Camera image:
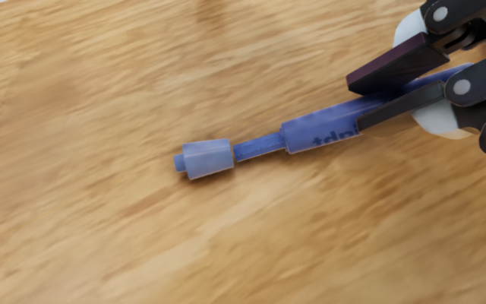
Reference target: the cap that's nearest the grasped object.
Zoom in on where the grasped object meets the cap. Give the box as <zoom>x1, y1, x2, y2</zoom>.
<zoom>200, 100, 300, 200</zoom>
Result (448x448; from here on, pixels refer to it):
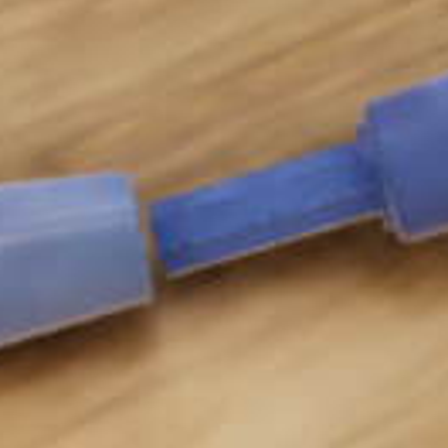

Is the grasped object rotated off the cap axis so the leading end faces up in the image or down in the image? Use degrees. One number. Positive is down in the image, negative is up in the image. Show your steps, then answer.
Leading end at (159, 240)
20 mm back along its center line: (326, 189)
If it were straight, that would be at (328, 205)
The difference has a component of 15.8 px up in the image
At about 8.79 px/mm, that's 15.8 / 8.79 = 1.8 mm
Its tail end leans asin(1.8 / 20) = 5° that way, so its leading end points down in the image
Answer: 5

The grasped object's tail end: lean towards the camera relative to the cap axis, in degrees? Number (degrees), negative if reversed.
10
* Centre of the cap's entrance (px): (140, 234)
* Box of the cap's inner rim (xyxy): [127, 176, 152, 293]
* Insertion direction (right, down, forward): [-0.98, 0.20, -0.07]
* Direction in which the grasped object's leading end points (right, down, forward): [-0.95, 0.29, 0.11]
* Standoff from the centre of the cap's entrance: 2.1 mm
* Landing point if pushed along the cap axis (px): (141, 244)
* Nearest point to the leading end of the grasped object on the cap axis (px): (158, 230)
